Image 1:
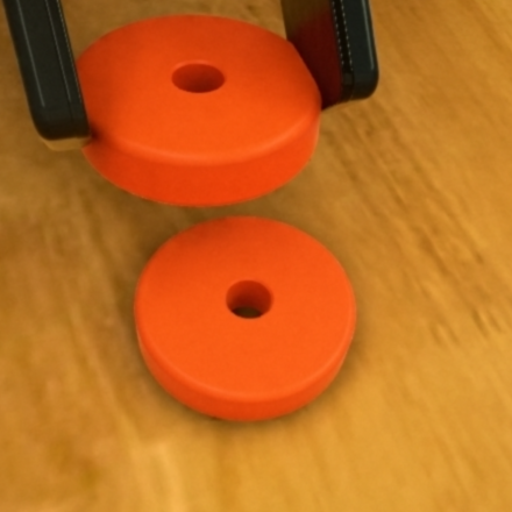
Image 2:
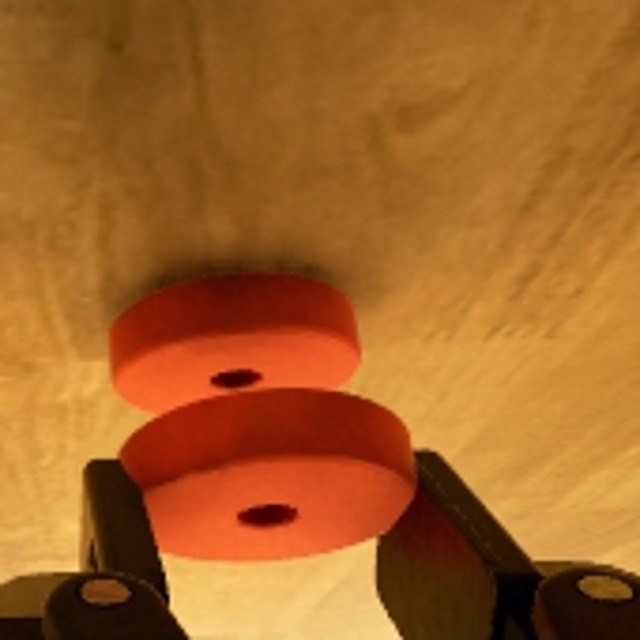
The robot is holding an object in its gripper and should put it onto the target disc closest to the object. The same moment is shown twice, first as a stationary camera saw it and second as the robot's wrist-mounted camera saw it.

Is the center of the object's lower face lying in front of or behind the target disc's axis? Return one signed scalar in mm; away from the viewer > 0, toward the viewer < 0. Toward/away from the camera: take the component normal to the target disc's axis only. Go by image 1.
20
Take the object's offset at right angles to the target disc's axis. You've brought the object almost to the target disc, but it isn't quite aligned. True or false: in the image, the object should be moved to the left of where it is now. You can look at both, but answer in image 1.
False
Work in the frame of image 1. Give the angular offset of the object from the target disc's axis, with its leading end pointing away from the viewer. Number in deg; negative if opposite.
-5
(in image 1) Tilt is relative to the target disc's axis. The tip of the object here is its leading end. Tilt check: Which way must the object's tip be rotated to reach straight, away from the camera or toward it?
The tip must be rotated 5° away from the camera.
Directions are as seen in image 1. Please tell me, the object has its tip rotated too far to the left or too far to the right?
Too far to the right.
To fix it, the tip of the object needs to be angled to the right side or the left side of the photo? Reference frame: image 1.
It needs to be angled to the left side.
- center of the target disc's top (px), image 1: (248, 297)
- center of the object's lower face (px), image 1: (201, 129)
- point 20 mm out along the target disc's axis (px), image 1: (257, 221)
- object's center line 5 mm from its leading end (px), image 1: (199, 102)
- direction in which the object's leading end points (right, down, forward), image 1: [-0.10, 0.61, 0.78]
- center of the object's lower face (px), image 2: (259, 448)
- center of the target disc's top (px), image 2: (235, 380)
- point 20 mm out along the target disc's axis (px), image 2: (250, 507)
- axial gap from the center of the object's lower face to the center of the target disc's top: 18 mm
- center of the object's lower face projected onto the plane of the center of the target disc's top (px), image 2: (244, 322)
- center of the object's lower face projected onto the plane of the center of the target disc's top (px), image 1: (200, 204)
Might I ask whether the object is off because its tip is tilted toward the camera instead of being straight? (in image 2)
No
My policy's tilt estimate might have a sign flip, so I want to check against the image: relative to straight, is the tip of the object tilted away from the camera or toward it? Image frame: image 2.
The tip is tilted away from the camera.
